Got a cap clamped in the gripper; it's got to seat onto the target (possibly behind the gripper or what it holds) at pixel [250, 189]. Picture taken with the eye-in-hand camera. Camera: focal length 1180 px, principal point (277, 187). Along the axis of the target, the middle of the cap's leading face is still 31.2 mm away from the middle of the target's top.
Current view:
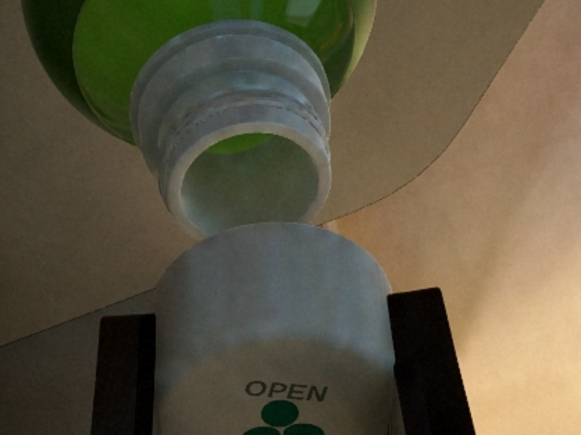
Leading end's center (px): (271, 304)
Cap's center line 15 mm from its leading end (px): (278, 401)
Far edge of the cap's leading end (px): (289, 379)
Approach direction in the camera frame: [-0.17, -0.63, 0.75]
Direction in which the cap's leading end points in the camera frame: [-0.06, -0.67, 0.74]
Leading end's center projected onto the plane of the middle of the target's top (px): (235, 150)

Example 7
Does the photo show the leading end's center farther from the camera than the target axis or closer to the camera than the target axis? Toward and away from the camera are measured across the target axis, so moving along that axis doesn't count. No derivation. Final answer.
Closer

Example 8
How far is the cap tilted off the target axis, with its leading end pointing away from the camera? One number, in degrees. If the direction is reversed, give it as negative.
-0.8

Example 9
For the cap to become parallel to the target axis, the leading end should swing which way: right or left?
Left

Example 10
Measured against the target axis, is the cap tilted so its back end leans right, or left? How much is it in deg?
Left, 6.8°
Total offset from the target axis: 7.8 mm
